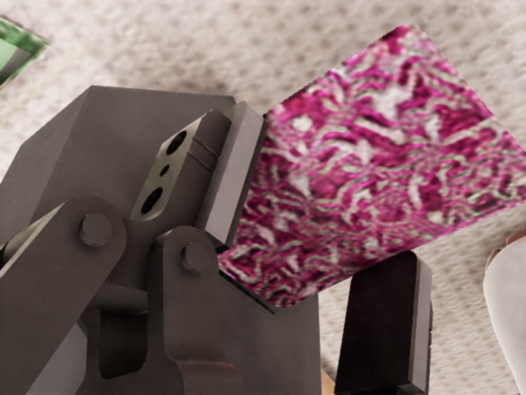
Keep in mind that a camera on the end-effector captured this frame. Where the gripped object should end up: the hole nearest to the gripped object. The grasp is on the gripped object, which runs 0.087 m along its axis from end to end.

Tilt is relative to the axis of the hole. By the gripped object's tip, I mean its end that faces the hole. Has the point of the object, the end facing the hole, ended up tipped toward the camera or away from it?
Away from it
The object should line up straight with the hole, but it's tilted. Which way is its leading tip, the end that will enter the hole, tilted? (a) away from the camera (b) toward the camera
a
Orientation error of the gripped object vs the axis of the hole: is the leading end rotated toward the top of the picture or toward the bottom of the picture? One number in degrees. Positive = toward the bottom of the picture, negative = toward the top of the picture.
-1.1
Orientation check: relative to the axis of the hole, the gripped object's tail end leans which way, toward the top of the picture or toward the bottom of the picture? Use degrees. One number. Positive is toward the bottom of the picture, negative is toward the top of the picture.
+1.1
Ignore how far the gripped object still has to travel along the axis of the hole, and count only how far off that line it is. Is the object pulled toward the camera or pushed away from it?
pulled
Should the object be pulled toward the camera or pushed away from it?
pushed
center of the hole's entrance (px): [211, 265]
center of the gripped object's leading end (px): [213, 263]
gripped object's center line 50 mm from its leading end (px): [351, 188]
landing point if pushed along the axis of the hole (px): [205, 267]
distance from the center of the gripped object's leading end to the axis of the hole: 3.0 mm
